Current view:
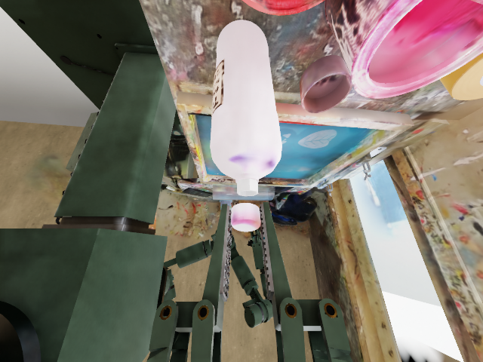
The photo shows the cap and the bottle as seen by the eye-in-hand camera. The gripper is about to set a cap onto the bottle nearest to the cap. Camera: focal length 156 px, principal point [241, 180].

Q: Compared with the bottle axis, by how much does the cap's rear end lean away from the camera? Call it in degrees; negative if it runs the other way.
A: -21

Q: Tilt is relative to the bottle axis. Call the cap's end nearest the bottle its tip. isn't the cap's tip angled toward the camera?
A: no

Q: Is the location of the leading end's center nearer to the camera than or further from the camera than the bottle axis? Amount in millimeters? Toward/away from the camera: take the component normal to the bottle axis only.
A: Unclear from this view: probably between 17.0 mm nearer and 2.0 mm nearer. I'd look again from closer, or from another side.
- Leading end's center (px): [245, 210]
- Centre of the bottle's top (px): [247, 193]
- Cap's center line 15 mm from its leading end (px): [245, 225]
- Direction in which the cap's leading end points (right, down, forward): [0.00, -0.73, 0.69]
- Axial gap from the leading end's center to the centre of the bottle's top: 19.3 mm
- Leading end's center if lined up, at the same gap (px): [248, 211]
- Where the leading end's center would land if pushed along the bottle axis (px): [245, 191]
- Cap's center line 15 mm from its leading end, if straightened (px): [245, 226]
